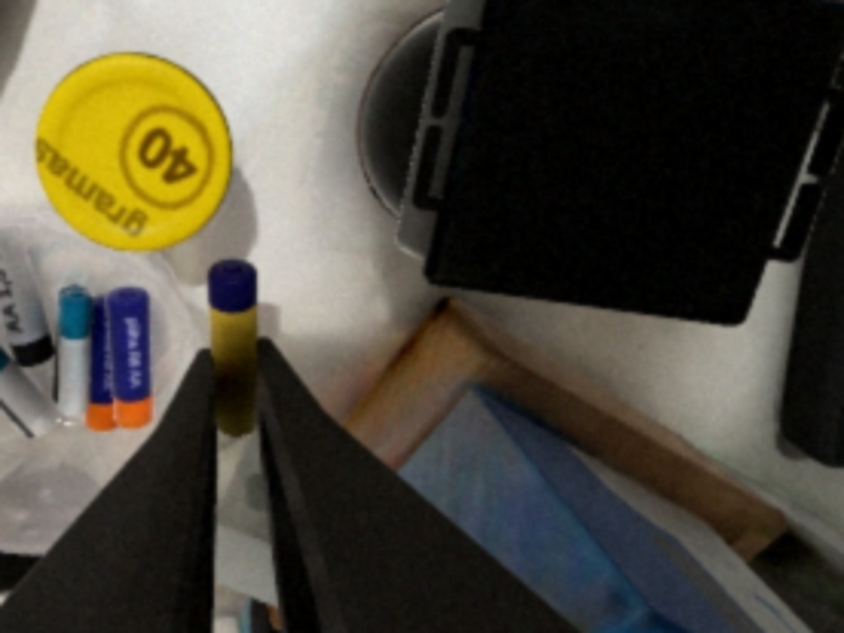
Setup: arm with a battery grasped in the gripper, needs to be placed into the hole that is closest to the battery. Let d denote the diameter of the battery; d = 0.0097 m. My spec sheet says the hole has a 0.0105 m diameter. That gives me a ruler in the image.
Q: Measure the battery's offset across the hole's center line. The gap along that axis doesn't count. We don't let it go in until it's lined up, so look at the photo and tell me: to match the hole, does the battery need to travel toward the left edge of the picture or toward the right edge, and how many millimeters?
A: Toward the right edge, 6 mm

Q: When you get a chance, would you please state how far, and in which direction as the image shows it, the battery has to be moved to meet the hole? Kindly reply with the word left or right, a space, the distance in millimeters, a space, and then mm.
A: right 6 mm

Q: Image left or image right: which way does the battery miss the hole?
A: Image left

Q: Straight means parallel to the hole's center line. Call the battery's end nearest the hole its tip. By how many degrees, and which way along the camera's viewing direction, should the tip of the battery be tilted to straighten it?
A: 4° away from the camera

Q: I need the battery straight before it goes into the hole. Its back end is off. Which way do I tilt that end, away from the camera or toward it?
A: Toward the camera.
